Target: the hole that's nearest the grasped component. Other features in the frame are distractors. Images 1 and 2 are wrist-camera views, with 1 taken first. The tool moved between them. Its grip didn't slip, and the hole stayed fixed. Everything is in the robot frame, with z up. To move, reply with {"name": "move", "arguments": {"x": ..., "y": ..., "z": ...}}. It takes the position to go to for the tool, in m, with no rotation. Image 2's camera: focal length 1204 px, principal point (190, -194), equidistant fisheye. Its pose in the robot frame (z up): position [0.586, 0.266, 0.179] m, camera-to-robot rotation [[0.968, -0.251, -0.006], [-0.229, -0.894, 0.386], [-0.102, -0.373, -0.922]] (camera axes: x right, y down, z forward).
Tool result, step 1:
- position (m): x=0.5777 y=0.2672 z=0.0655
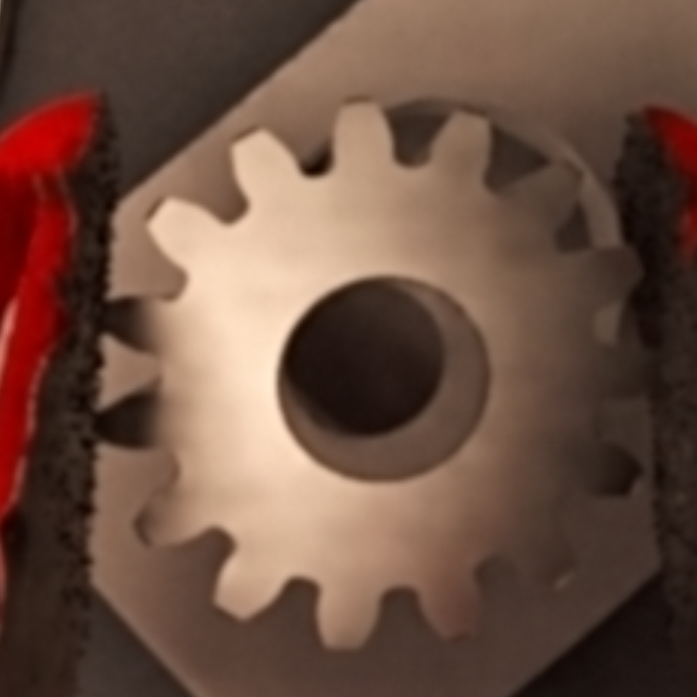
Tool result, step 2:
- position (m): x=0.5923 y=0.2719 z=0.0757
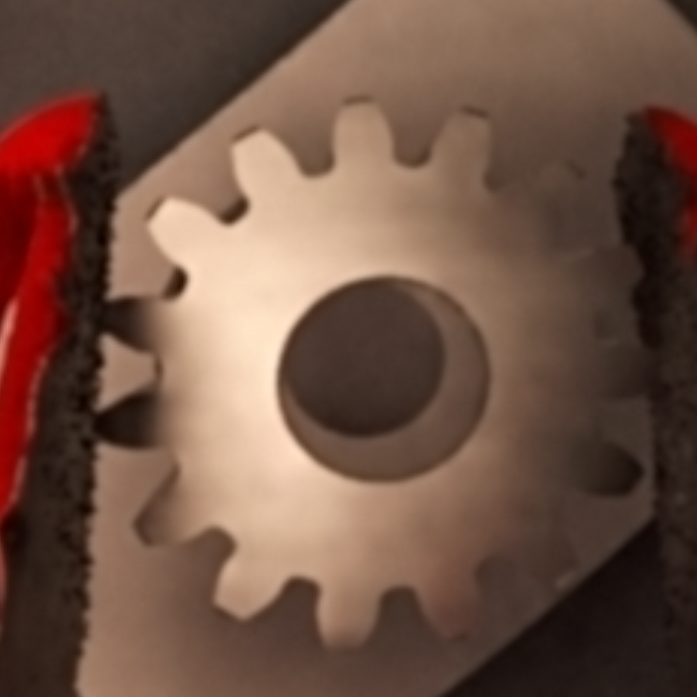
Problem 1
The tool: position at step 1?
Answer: x=0.5777 y=0.2672 z=0.0655

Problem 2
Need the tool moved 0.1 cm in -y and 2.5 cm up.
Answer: {"name": "move", "arguments": {"x": 0.5923, "y": 0.2709, "z": 0.1007}}
